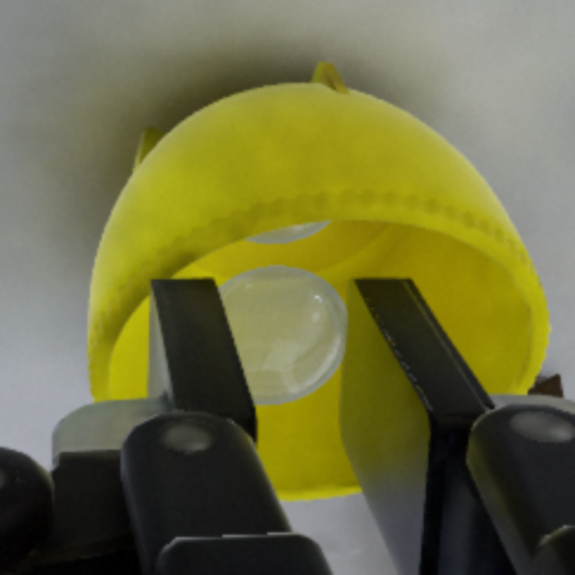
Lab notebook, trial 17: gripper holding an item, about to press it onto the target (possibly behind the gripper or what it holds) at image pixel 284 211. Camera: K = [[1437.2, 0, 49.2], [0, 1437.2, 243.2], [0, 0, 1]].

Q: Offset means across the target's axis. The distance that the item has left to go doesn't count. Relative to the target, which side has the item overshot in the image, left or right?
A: Left
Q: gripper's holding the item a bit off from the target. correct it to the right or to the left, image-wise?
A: to the right
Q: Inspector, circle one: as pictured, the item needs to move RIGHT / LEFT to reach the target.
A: Right
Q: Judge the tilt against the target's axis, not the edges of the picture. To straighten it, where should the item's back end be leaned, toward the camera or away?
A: It should be leaned away from the camera.
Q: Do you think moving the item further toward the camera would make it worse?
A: Yes
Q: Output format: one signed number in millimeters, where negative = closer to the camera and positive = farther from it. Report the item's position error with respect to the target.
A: -7
